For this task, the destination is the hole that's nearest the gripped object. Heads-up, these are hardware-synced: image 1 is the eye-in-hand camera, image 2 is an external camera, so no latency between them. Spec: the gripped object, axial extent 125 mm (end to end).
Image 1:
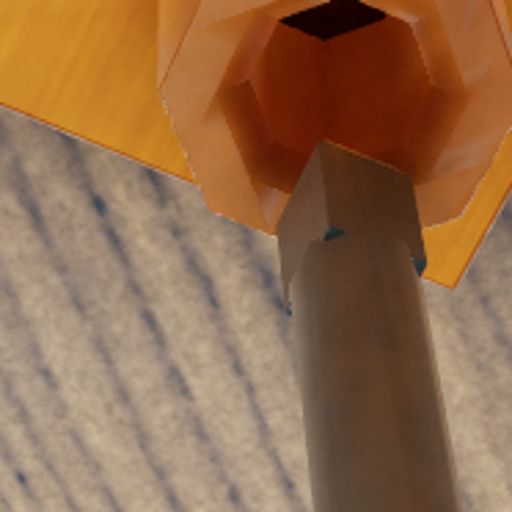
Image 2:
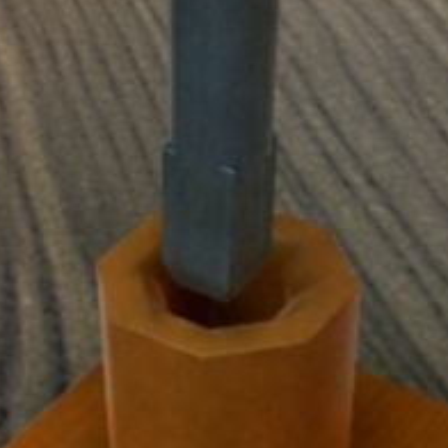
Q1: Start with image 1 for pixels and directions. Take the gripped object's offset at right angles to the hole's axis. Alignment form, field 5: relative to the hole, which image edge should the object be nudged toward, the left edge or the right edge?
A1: Right edge
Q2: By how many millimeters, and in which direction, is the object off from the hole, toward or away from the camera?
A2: 6 mm away from the camera
